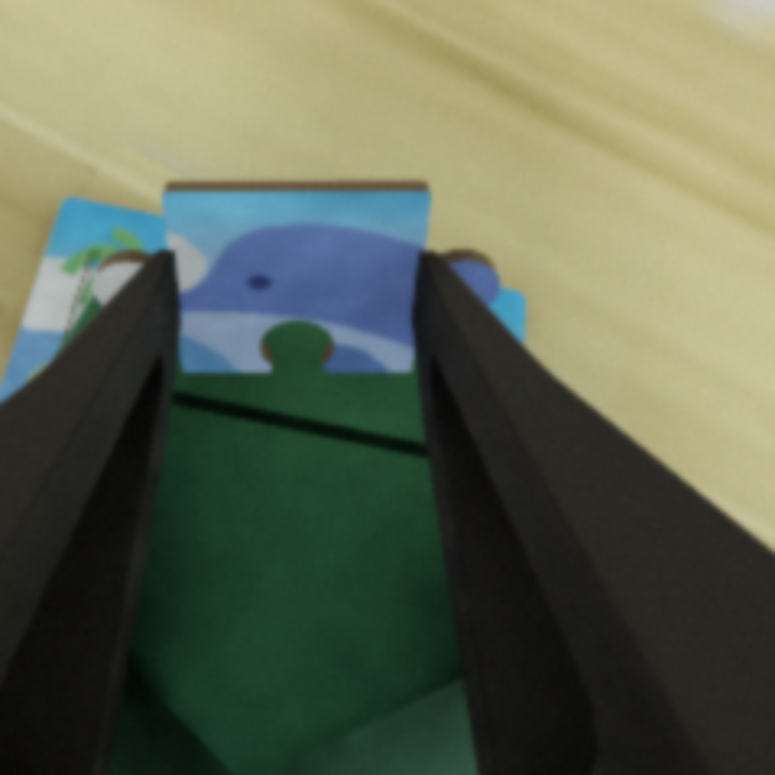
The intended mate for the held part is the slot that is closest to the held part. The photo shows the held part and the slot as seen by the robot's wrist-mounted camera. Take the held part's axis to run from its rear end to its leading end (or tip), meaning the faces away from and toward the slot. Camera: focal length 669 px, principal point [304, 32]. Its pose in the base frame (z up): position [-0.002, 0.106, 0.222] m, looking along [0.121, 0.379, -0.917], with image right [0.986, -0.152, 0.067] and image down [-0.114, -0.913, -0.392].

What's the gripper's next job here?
Swing the held part's rear end 8° right and 17° farther from the camera, pivoting on its leading end. Twist it 5° clockwise, as seen from its rear end. Shift the held part 3 mm farther from the camera. Then slide it straight in.
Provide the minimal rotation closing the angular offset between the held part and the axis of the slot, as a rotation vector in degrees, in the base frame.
[-14, 11, -8]
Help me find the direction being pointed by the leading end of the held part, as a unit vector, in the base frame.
[-0.05, -0.65, -0.76]
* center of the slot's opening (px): [283, 420]
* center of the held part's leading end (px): [297, 365]
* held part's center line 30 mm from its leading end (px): [297, 234]
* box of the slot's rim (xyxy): [104, 377, 461, 465]
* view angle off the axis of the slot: 50°
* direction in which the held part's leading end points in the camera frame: [0.00, 0.90, 0.44]
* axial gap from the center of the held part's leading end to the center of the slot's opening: 14 mm
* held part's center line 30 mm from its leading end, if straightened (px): [332, 208]
